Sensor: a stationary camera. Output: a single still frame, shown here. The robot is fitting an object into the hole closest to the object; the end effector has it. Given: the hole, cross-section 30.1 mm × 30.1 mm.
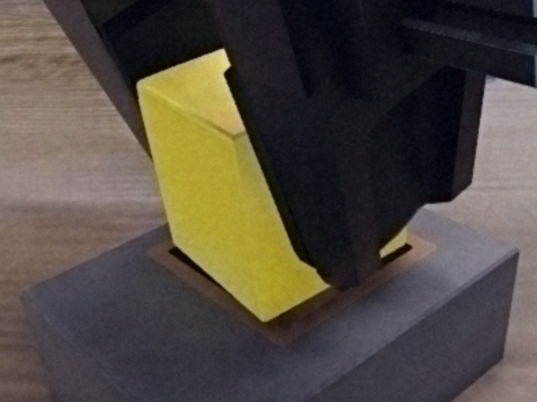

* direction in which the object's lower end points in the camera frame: [0.13, 0.80, 0.58]
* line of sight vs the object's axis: 55 deg

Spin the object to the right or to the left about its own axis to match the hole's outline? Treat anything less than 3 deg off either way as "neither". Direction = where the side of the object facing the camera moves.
right

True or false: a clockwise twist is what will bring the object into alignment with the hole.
False

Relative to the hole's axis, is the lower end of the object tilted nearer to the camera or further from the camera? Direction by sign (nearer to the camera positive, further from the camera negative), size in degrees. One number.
-2

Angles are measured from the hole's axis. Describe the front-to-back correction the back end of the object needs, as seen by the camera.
Leaning away from the camera
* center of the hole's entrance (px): [288, 249]

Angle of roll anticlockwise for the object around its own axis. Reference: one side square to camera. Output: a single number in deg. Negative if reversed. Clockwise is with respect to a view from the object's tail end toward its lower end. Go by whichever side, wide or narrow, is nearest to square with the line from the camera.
31
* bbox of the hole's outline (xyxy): [166, 188, 415, 329]

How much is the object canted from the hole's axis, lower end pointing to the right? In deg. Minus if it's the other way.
4

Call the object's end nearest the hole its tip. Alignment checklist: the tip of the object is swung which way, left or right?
right
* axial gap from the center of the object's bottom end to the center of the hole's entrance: 1.2 mm
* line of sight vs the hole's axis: 56 deg
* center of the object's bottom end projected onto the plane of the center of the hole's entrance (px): [286, 251]
